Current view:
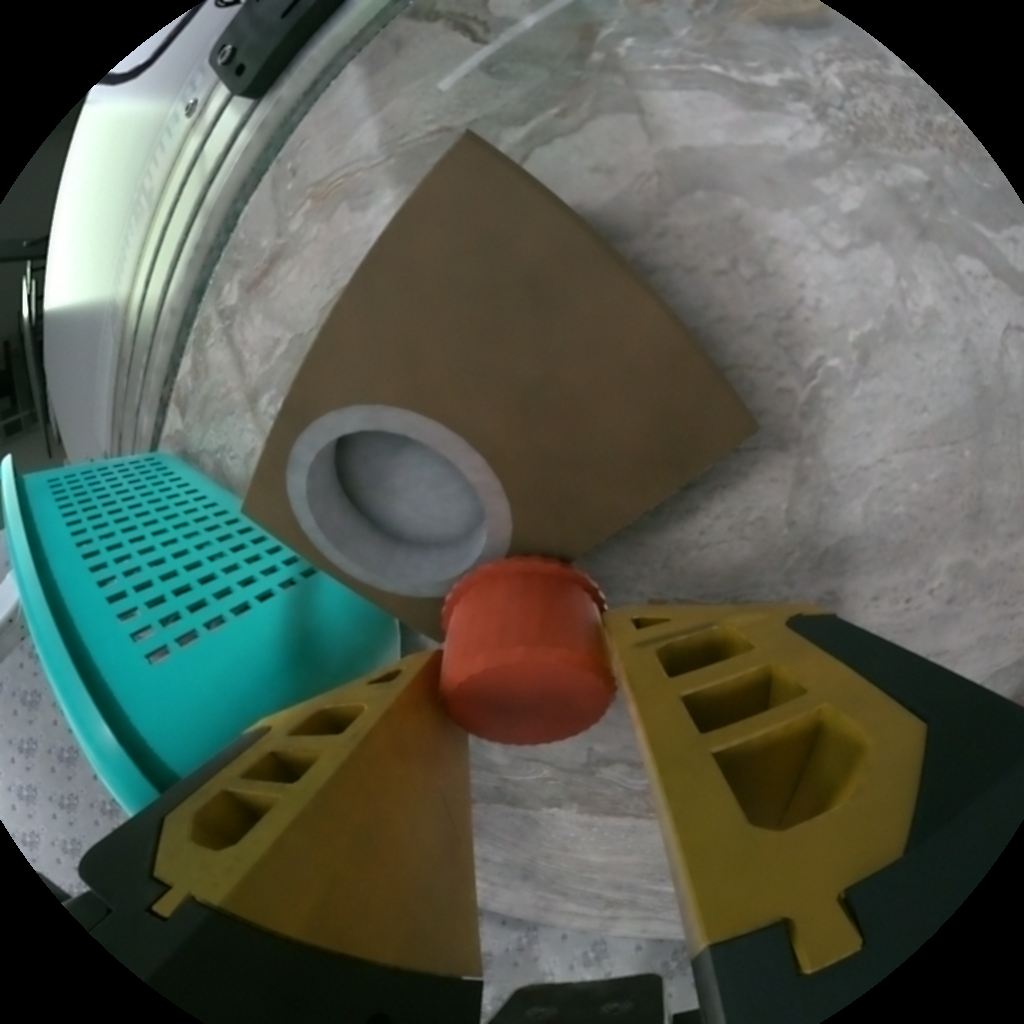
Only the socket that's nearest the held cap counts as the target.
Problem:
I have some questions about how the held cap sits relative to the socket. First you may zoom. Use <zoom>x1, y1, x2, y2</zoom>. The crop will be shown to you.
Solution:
<zoom>230, 170, 860, 800</zoom>
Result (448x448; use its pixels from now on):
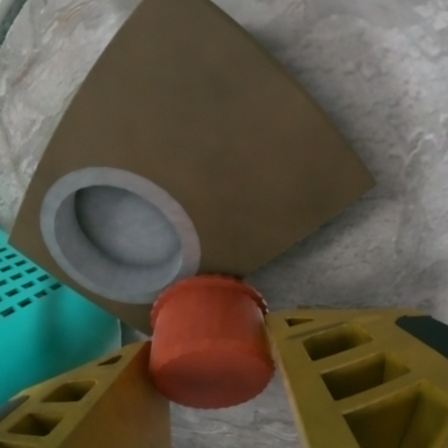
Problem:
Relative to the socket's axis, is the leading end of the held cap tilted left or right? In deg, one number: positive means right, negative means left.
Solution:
-5
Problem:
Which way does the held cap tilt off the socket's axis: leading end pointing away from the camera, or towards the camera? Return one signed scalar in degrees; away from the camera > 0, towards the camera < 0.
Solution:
10
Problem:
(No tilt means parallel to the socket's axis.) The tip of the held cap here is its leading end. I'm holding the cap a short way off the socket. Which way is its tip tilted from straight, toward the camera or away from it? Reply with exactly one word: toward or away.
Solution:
away
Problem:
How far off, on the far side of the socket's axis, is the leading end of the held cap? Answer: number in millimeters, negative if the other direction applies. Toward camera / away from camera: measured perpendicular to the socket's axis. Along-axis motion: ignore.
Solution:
13.4
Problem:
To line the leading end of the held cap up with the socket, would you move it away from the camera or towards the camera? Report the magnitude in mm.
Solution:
13.4 mm towards
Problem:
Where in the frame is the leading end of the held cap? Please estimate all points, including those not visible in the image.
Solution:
(209, 320)
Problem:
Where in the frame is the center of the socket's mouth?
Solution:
(114, 246)
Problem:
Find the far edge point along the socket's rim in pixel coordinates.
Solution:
(110, 290)
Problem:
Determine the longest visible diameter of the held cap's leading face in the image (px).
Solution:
117
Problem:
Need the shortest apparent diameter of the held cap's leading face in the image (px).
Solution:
81
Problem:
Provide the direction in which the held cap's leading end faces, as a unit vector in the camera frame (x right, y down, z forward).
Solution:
[-0.01, -0.51, 0.86]
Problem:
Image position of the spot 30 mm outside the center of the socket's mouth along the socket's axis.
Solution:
(66, 345)
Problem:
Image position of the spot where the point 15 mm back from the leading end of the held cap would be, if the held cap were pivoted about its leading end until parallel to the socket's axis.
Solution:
(204, 367)
